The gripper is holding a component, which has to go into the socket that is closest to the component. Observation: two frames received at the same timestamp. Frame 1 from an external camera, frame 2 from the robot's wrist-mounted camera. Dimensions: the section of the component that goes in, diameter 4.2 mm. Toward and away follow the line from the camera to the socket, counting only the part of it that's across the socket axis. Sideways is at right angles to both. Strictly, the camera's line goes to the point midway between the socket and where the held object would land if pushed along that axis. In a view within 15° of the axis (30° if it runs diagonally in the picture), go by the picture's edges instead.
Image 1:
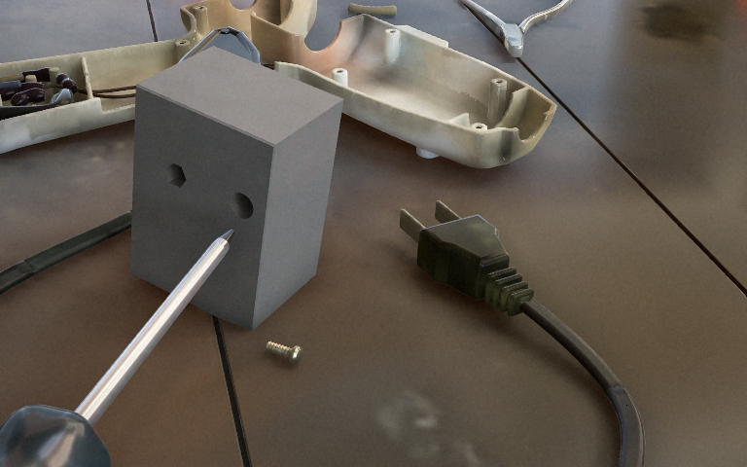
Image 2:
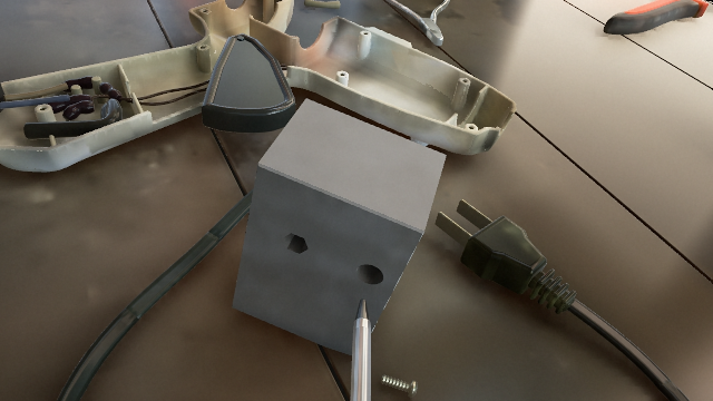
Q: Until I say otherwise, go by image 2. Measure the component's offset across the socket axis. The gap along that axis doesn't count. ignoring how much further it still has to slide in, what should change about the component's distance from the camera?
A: make it closer
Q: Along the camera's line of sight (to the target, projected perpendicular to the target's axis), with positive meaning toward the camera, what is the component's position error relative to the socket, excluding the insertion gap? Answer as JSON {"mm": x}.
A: {"mm": -5}
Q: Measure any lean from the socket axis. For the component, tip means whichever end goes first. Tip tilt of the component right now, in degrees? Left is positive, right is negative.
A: +15°
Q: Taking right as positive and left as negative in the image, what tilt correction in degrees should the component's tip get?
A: 15°
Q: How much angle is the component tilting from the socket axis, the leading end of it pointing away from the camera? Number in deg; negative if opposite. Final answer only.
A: 4
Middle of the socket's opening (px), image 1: [241, 205]
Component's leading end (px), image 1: [232, 231]
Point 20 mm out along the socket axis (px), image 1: [189, 242]
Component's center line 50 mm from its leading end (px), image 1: [141, 346]
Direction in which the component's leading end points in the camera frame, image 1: [0.24, -0.45, 0.86]
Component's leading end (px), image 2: [362, 300]
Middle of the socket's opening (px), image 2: [369, 274]
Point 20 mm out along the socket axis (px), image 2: [345, 340]
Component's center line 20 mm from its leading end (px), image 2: [361, 371]
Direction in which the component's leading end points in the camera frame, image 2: [0.02, -0.63, 0.78]
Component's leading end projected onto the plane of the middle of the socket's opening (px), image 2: [367, 287]
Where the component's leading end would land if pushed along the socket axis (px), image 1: [242, 224]
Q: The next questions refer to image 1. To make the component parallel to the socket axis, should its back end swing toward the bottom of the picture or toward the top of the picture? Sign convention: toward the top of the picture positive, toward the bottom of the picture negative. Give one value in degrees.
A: 9
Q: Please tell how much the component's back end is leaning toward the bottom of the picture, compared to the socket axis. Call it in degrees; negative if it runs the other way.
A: 9
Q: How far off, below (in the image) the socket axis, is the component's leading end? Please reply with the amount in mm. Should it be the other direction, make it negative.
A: 4
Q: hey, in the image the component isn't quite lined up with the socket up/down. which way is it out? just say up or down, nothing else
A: down
